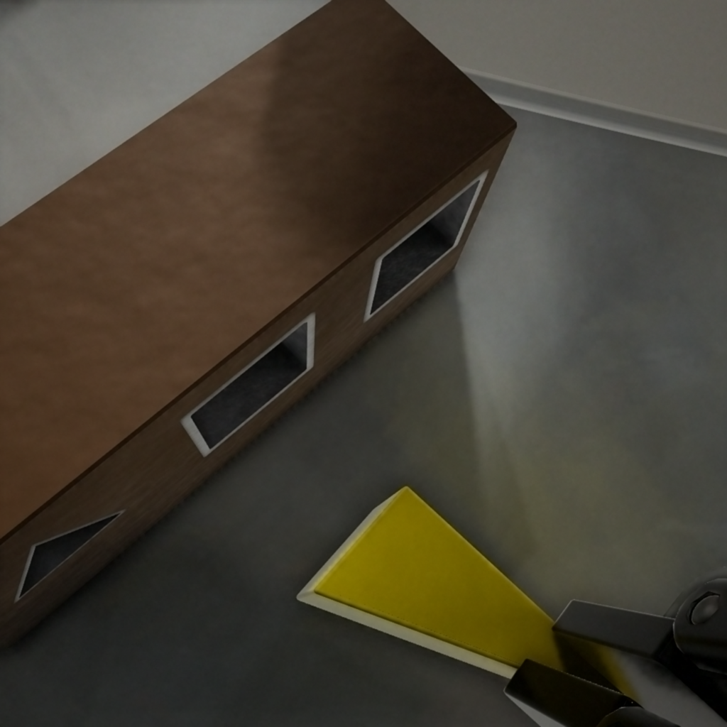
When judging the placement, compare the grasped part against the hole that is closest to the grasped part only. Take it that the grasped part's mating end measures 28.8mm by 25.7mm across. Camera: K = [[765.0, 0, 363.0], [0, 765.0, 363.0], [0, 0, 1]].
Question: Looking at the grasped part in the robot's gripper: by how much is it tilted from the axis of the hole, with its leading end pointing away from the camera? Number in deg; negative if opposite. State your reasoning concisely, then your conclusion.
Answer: If it were straight, the grasped part would be seen about 89° from end-on
It's seen about 93° from end-on
Its back end leans 93 - 89 = 4° away from the camera, so its leading end points towards the camera
Final answer: -4
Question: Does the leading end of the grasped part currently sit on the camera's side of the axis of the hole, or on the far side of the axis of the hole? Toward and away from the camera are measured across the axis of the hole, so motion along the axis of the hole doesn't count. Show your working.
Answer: Leading end at (347, 543), hole at (255, 389)
Gap along the axis ≈ 33.4 mm
Pushed straight in, it lands at (235, 418)
Its miss has a component of 8.6 px away from the camera
Scale that way ≈ 1.21 px/mm
Offset = 8.6 / 1.21 = 7.1 mm
Final answer: Far side
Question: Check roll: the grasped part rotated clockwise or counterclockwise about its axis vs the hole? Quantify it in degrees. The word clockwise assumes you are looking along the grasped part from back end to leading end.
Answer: Clockwise, 6 deg
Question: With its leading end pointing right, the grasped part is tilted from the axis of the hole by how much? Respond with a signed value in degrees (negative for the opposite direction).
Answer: -5
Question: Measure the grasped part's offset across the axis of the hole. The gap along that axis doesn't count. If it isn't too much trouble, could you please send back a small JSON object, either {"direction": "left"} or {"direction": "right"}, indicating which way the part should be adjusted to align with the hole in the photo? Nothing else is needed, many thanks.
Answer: {"direction": "right"}
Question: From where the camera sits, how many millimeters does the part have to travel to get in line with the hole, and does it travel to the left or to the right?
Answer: 6.6 mm, to the right
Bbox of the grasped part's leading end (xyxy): [294, 483, 406, 597]
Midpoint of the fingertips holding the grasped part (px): (578, 683)
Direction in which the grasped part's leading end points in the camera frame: [-0.73, -0.68, 0.09]
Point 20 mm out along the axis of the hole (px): (324, 466)
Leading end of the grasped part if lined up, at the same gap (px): (372, 519)
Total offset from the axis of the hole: 9.7 mm
